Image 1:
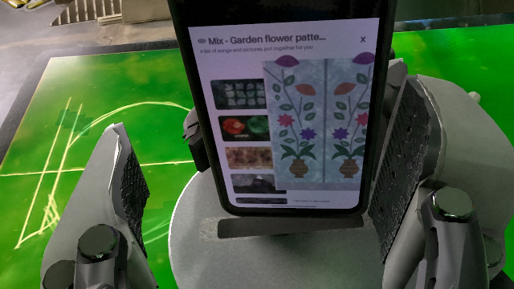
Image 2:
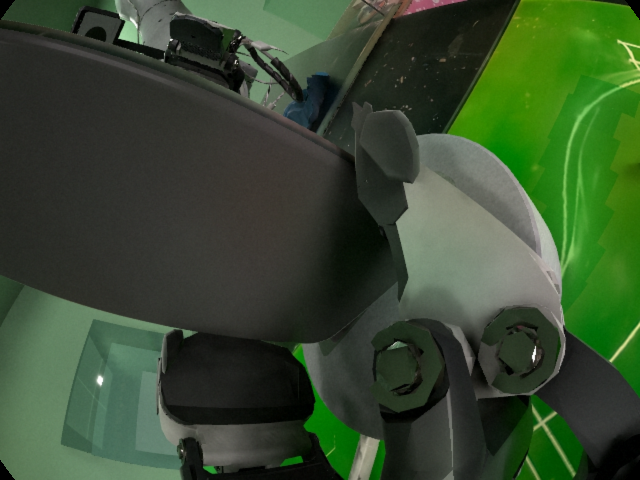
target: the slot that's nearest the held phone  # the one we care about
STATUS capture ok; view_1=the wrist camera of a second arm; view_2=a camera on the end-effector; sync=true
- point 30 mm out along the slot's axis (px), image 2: (316, 258)
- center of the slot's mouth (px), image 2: (376, 276)
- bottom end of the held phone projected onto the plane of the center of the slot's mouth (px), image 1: (293, 213)

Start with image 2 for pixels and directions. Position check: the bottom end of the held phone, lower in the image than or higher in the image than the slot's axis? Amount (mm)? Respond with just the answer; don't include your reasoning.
lower, 5.3 mm

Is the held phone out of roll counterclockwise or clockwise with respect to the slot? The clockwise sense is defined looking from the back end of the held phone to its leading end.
clockwise

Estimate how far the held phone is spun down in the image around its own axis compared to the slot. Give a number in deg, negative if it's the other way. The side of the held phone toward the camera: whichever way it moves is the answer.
9
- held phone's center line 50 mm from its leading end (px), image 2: (262, 262)
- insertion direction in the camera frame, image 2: [0.84, 0.28, 0.46]
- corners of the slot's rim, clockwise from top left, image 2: (424, 190), (442, 203), (333, 345), (326, 326)
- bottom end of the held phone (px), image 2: (375, 289)
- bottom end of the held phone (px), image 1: (293, 211)

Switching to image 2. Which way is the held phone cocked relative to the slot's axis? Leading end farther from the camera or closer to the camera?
farther
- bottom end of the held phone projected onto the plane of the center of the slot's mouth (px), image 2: (379, 290)
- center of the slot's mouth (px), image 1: (289, 223)

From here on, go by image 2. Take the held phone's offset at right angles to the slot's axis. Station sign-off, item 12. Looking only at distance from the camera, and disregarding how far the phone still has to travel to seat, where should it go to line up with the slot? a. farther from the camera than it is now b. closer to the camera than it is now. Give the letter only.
a

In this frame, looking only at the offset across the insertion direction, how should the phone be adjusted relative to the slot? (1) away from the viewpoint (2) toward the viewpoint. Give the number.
1
